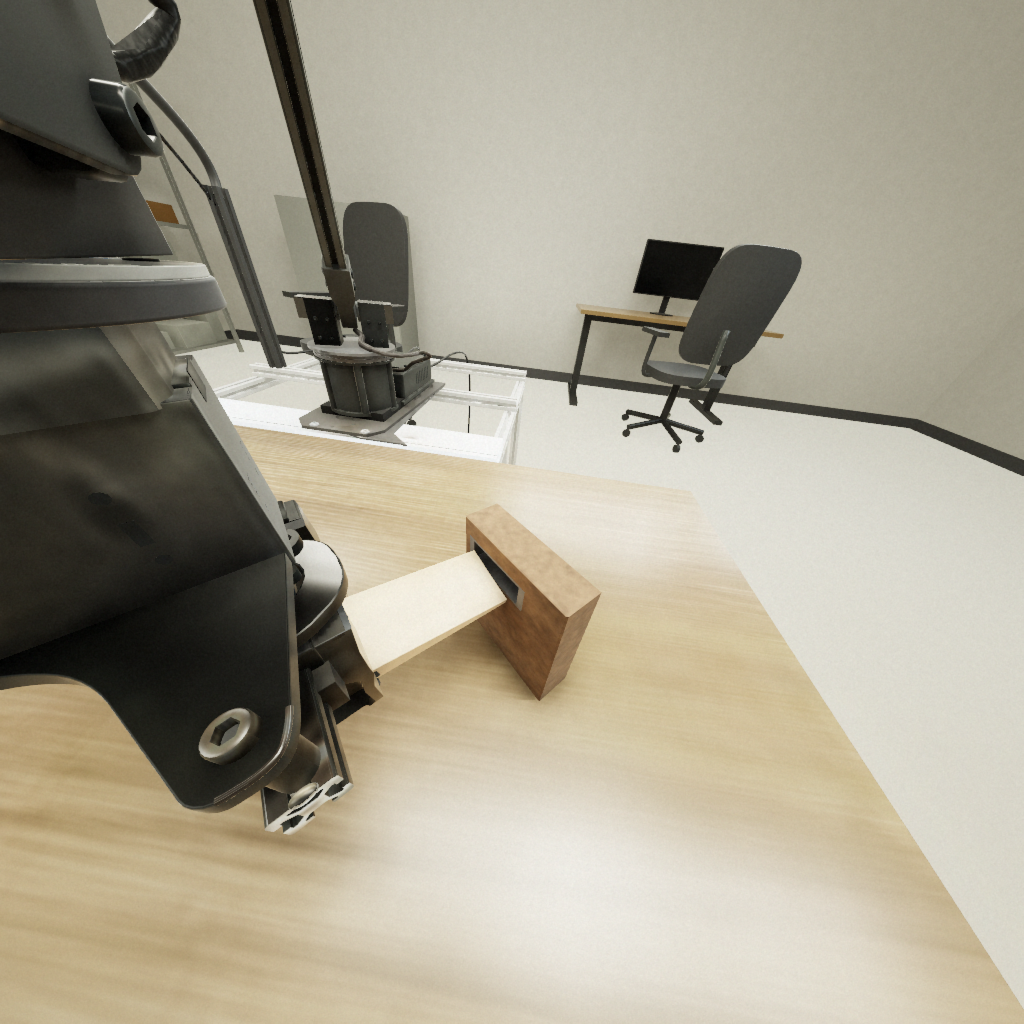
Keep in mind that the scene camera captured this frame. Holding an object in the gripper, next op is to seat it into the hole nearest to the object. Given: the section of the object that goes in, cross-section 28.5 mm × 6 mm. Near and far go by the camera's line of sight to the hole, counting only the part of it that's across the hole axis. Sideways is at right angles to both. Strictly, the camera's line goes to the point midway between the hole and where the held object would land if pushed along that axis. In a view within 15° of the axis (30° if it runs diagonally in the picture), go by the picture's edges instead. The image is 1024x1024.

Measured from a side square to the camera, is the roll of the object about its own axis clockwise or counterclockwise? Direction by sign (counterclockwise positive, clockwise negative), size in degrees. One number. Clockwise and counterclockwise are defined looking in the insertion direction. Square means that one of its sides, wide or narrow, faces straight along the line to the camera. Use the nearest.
19
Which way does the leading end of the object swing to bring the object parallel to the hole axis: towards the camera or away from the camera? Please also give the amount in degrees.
2 deg towards
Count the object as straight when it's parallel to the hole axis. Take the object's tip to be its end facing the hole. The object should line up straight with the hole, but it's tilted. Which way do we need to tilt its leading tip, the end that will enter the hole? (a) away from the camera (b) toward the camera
b
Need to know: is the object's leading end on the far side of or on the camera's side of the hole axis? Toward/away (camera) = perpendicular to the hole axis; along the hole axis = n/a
far side
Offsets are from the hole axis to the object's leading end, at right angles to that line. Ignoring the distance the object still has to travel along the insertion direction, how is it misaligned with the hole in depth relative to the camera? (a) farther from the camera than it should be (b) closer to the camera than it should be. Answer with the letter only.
a
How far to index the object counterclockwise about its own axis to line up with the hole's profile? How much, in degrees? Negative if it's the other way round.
16
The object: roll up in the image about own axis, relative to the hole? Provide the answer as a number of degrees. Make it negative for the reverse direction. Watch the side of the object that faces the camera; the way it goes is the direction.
-16
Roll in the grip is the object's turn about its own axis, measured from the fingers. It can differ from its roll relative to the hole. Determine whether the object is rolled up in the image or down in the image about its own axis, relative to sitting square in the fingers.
down
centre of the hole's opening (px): (494, 571)
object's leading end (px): (490, 575)
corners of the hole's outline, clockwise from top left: (474, 540), (518, 587), (516, 604), (474, 557)
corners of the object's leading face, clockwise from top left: (475, 549), (507, 599), (505, 602), (474, 553)
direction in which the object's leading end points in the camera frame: [0.78, -0.28, 0.56]
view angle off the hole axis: 65 deg
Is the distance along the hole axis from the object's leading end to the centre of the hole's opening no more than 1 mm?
yes
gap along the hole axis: 0.6 mm
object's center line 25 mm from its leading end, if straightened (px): (442, 600)
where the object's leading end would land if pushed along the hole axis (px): (491, 574)
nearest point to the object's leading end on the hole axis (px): (493, 571)
